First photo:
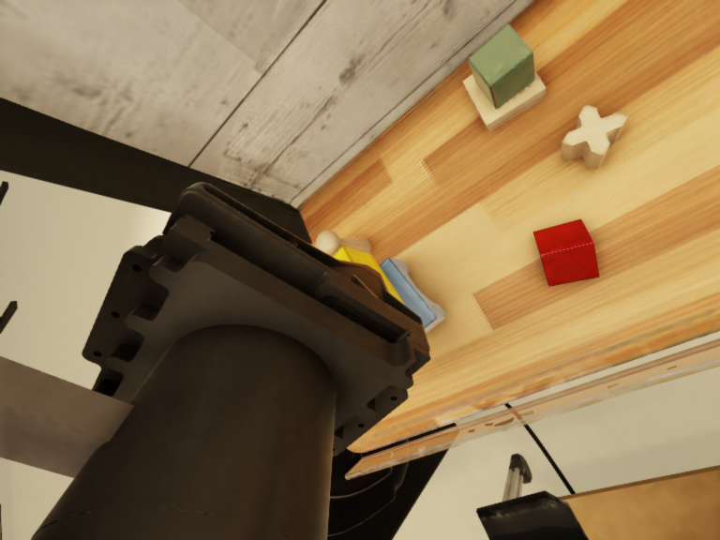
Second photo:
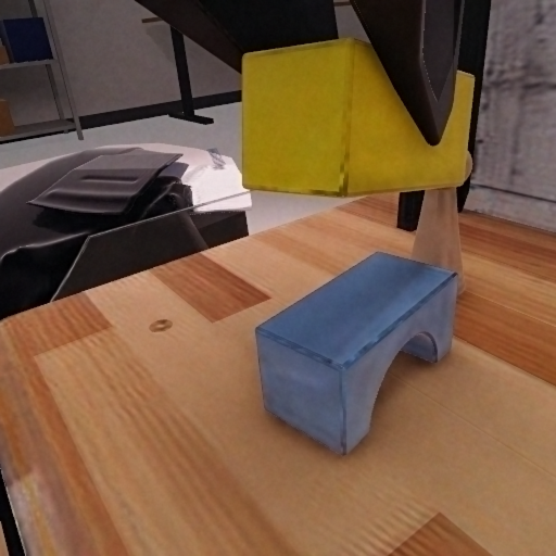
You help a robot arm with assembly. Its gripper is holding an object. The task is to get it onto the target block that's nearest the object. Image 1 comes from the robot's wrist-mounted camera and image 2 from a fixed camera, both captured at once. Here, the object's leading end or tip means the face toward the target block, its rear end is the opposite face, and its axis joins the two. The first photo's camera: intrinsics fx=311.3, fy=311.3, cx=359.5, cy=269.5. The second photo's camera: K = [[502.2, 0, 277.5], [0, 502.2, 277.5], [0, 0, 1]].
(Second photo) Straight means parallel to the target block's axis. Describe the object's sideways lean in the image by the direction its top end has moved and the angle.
Right, 3°
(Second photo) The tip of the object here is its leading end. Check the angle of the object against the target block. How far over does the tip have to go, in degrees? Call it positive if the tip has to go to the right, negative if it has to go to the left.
+3°
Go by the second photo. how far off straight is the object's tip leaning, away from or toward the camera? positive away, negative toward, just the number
-13°
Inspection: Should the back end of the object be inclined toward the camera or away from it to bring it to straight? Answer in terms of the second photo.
The back end should be inclined 13° toward the camera.
